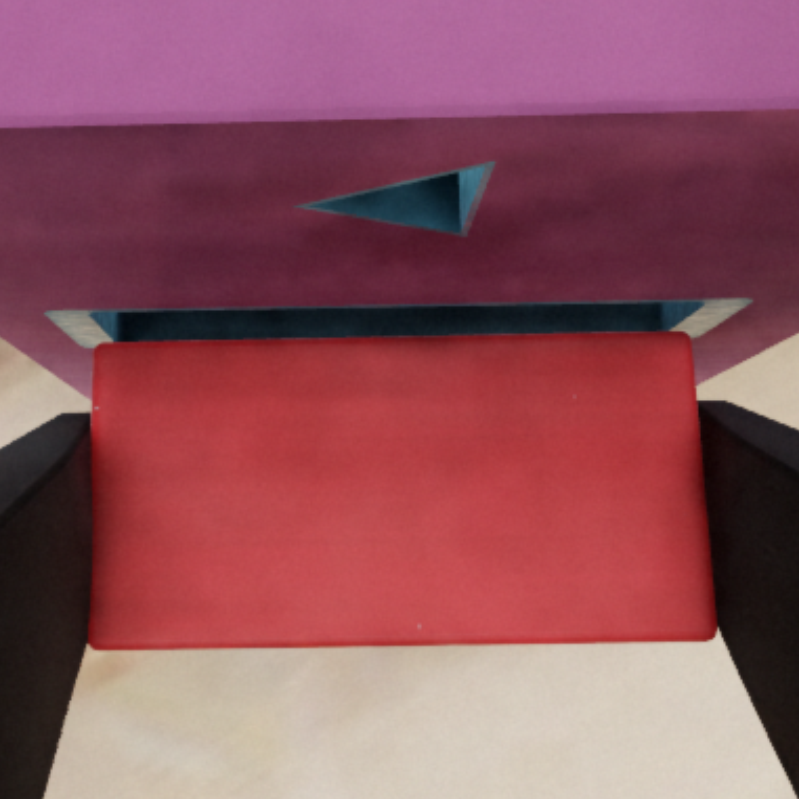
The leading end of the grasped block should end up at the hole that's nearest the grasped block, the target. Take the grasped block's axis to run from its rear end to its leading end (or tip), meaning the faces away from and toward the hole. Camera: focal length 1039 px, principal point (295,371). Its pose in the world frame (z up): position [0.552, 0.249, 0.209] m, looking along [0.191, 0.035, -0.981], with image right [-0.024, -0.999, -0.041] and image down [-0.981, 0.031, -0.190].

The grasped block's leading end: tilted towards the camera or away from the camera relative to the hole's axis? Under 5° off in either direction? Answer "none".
none
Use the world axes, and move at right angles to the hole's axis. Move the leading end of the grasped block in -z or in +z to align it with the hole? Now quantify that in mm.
+z, 1.9 mm
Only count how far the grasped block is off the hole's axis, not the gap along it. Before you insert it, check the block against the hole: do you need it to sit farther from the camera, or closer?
Closer
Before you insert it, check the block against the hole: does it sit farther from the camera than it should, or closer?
Farther
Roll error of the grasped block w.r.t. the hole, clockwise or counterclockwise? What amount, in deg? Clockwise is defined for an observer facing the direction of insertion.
Clockwise, 1°
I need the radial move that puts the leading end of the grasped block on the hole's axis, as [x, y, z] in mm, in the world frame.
[0.0, -0.4, 1.9]
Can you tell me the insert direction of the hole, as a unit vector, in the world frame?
[1.00, -0.02, 0.00]
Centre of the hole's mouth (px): (390,325)
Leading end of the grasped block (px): (386,349)
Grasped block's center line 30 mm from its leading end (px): (395,636)
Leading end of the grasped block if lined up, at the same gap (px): (390,345)
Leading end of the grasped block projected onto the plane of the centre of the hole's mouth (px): (385,329)
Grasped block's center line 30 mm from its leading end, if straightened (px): (393,637)
